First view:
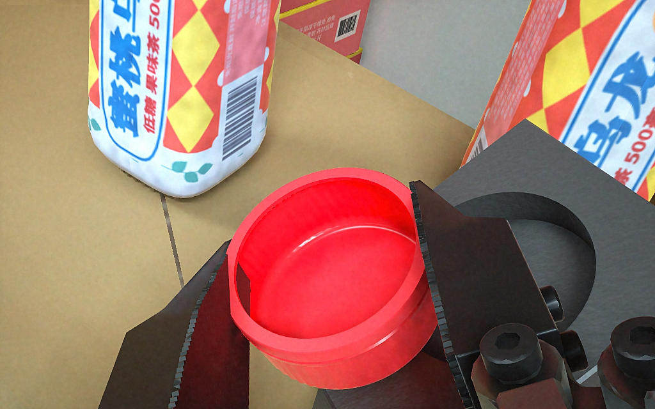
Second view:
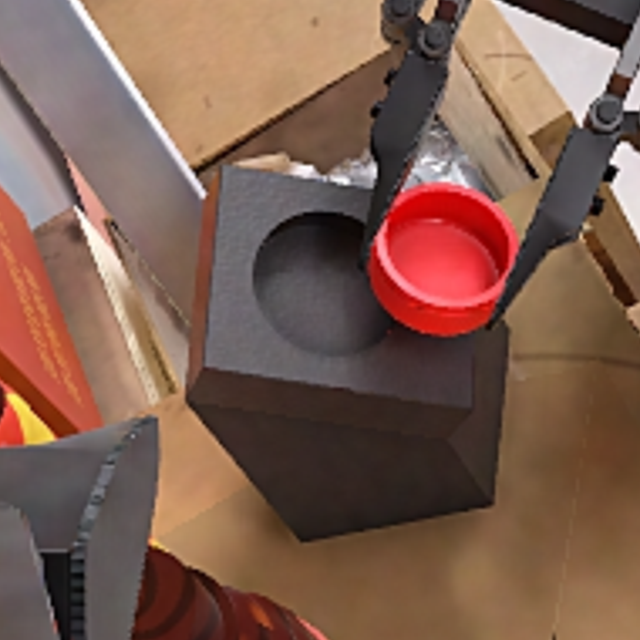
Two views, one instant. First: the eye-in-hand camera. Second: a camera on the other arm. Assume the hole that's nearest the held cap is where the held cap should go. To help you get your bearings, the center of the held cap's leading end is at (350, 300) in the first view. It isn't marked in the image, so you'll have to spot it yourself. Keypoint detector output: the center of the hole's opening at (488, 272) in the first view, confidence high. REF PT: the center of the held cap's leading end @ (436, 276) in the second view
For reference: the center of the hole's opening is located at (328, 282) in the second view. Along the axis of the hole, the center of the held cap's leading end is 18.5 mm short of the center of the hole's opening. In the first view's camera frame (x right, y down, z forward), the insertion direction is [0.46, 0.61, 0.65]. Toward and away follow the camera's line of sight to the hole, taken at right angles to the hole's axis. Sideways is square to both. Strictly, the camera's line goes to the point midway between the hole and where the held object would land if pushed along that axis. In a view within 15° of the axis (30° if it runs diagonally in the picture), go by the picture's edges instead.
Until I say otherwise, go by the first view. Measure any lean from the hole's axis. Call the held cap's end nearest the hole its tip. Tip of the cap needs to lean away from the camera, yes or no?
No

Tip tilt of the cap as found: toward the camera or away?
As found, the tip is tilted 7° away from the camera.

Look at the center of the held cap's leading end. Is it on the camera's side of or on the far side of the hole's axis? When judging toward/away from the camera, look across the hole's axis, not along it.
Camera's side
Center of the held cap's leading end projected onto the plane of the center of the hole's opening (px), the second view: (418, 300)
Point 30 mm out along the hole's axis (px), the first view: (438, 185)
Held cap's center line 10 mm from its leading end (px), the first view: (335, 274)
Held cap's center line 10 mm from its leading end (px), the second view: (442, 258)
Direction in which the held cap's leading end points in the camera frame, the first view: [0.31, 0.60, 0.74]
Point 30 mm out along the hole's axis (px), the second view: (354, 242)
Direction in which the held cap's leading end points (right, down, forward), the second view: [-0.09, 0.60, 0.80]

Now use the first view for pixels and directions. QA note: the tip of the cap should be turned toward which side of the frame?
Right

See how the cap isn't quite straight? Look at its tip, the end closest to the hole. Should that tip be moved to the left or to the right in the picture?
Right
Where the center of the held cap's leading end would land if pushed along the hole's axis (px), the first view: (388, 345)

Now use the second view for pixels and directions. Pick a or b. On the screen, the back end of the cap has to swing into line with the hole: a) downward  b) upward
a
